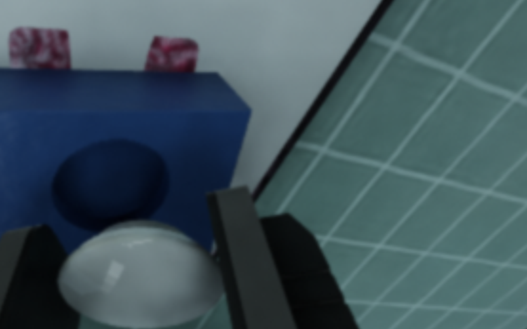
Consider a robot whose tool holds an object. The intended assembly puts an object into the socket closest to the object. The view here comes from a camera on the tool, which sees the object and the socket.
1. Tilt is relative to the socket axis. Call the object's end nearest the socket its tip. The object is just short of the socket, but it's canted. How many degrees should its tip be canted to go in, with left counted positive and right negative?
+12.3°

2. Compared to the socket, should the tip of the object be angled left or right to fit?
Left.

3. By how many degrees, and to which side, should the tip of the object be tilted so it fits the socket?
12.3° to the left

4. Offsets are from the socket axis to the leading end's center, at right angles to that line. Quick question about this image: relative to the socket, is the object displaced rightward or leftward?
It's displaced rightward.

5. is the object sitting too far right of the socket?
yes

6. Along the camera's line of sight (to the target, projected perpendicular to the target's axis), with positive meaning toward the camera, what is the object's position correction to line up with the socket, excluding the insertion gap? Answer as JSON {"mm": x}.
{"mm": -12.7}

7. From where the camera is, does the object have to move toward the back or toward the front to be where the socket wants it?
back

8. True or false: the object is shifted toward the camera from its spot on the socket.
True

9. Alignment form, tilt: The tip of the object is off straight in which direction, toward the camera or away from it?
The tip is off straight by 4.5° toward the camera.

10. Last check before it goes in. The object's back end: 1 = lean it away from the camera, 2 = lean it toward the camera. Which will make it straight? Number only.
2

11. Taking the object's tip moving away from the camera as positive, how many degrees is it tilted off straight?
-4.5°
